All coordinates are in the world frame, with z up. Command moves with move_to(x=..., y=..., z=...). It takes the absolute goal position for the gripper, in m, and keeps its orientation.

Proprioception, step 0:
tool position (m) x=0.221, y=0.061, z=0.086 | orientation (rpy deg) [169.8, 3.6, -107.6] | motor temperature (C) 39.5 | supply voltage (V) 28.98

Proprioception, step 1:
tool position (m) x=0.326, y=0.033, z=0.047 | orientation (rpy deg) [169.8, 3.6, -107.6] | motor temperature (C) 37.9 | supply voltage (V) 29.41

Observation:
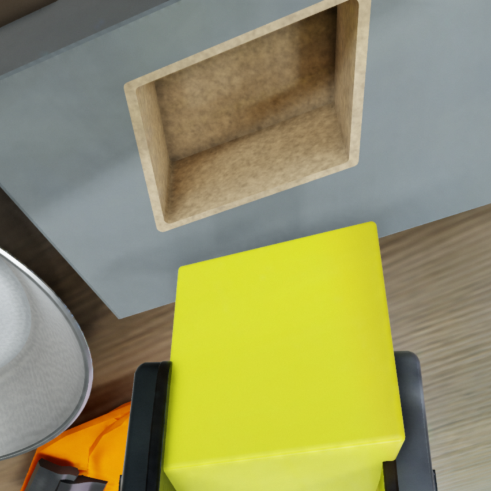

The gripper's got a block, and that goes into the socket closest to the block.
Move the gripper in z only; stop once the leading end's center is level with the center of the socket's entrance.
move_to(x=0.326, y=0.033, z=0.025)
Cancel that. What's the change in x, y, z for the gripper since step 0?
x=0.105, y=-0.028, z=-0.039
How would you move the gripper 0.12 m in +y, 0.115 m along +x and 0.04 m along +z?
move_to(x=0.441, y=0.153, z=0.087)
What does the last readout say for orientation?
[169.8, 3.6, -107.6]
